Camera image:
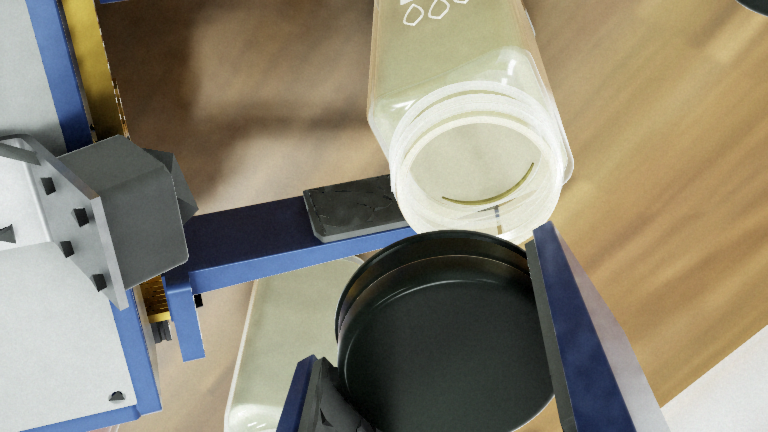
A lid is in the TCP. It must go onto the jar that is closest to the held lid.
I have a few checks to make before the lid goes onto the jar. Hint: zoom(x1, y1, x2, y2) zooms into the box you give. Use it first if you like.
zoom(260, 2, 690, 432)
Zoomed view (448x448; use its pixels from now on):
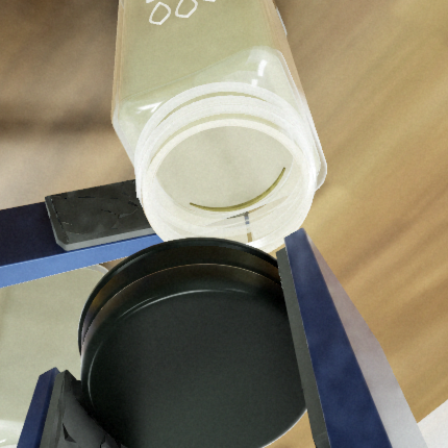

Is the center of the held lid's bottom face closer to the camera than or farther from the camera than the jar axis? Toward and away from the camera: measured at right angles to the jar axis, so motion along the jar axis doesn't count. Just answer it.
Farther

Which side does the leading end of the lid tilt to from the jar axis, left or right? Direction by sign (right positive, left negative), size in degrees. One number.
-2

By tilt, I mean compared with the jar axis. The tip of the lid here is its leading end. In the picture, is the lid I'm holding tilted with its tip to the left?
Yes
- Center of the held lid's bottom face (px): (195, 333)
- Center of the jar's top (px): (227, 194)
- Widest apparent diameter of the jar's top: 173 px
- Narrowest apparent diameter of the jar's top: 145 px
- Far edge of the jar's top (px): (233, 264)
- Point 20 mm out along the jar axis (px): (235, 251)
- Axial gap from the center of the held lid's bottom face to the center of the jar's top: 36.9 mm
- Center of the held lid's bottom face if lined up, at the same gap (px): (243, 308)
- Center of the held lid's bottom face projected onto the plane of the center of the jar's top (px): (187, 217)
